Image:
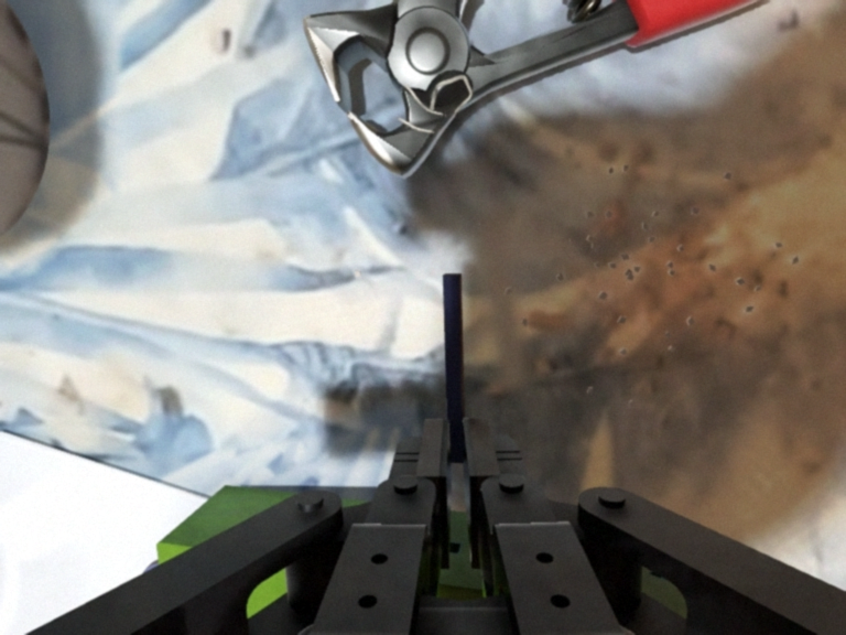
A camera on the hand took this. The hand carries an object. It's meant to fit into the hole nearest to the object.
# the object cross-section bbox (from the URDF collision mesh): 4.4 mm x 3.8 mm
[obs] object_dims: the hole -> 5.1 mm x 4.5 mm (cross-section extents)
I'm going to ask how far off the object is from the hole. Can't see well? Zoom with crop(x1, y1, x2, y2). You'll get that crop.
crop(350, 290, 620, 560)
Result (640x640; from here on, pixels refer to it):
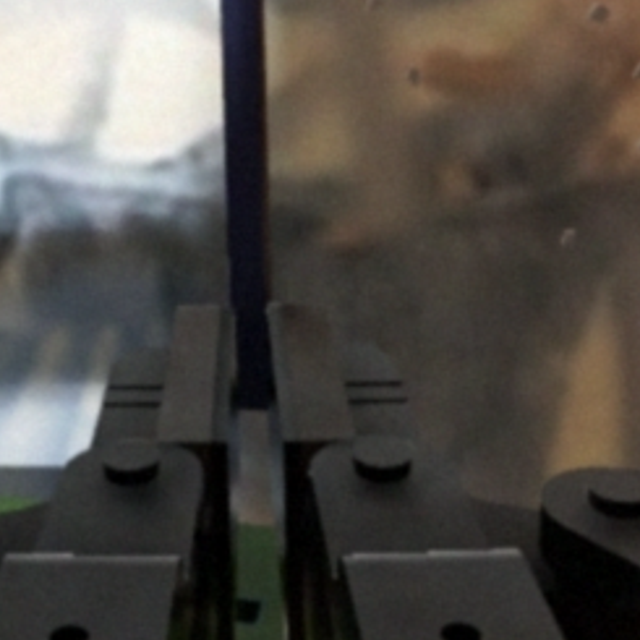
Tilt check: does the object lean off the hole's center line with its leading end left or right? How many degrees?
1° right
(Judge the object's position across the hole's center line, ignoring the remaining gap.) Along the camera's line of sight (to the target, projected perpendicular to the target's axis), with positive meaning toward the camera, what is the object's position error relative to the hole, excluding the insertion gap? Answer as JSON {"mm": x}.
{"mm": -2.6}
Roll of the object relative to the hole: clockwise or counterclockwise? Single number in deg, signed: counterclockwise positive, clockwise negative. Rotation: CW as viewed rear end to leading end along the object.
1
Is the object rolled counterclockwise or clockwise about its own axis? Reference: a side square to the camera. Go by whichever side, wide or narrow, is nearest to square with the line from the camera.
Clockwise
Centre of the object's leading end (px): [252, 404]
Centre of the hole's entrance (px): [237, 610]
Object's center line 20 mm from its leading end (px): [248, 241]
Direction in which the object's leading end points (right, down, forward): [0.04, 0.98, 0.20]
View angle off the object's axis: 64°
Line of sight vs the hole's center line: 55°
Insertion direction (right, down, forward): [0.03, 0.98, 0.21]
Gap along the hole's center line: 25.3 mm
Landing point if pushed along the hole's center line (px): [255, 596]
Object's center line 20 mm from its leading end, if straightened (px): [250, 242]
